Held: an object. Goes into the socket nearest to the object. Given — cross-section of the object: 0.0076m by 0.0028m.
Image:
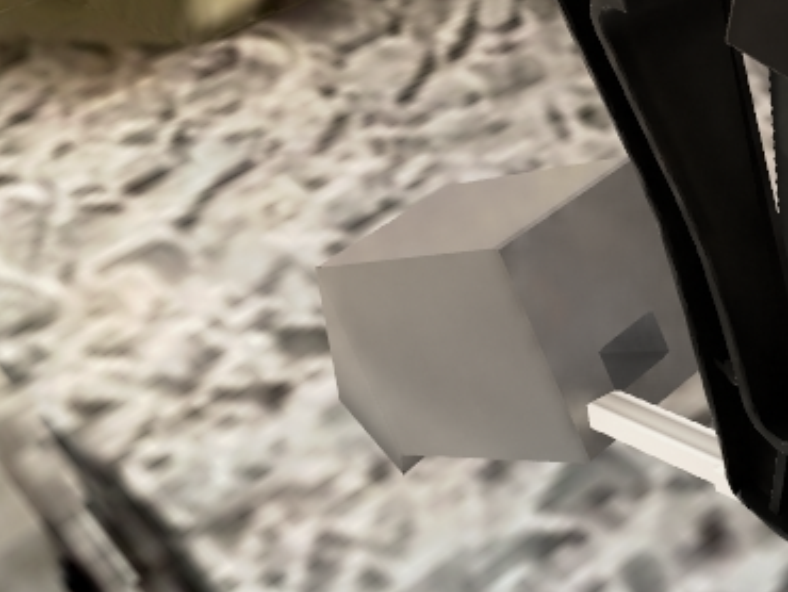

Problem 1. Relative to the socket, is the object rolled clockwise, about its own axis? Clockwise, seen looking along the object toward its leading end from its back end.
yes

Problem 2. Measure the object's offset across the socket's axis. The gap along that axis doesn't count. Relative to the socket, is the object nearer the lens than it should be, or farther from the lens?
Nearer

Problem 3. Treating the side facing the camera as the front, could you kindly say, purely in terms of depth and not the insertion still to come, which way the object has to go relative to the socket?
Toward the back

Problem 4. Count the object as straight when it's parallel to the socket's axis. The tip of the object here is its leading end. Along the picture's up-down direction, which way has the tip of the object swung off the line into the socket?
Upward

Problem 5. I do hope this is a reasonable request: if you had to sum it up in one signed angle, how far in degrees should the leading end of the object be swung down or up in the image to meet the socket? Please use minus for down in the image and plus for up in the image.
-16°

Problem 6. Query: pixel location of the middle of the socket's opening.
(634, 351)

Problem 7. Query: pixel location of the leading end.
(601, 407)

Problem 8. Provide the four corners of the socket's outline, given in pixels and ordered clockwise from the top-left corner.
(598, 350), (651, 308), (670, 352), (617, 395)

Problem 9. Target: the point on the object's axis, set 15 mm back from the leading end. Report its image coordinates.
(683, 443)

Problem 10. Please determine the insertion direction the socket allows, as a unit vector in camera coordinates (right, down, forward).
[-0.62, 0.13, 0.78]

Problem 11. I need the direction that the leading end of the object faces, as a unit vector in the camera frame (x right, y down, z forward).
[-0.58, -0.15, 0.80]

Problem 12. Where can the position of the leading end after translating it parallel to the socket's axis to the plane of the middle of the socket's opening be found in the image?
(591, 407)
